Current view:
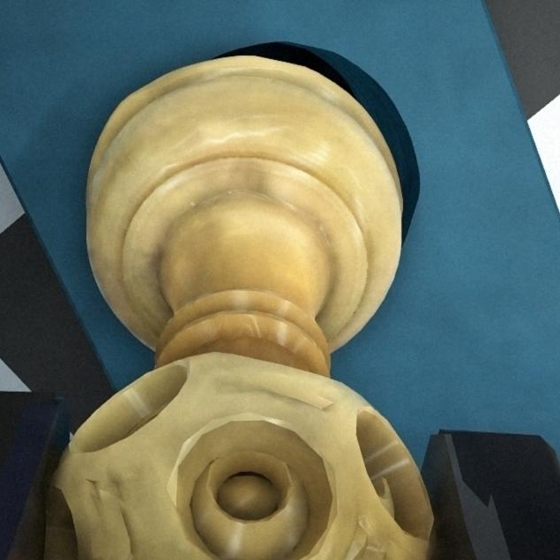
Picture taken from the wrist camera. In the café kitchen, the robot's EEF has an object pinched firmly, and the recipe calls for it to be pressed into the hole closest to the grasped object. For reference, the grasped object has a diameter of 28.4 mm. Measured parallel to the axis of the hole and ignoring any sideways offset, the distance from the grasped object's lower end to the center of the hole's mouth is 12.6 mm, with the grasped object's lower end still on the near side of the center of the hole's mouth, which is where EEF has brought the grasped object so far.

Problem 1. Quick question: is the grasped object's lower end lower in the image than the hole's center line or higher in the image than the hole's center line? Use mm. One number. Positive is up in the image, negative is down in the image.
+0.4

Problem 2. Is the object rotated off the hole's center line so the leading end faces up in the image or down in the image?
Up

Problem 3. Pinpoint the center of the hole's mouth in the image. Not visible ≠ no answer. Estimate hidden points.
(278, 187)

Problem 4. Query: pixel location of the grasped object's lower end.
(243, 203)

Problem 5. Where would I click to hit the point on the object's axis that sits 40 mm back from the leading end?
(232, 514)

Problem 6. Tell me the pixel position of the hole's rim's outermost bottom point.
(278, 325)

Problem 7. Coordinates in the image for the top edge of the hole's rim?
(277, 40)

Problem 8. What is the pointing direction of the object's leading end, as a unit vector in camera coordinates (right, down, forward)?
[-0.04, -0.51, 0.86]

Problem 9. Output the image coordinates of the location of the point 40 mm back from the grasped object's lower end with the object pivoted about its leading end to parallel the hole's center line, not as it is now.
(259, 322)

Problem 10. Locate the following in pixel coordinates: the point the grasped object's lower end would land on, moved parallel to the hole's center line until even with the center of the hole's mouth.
(241, 184)
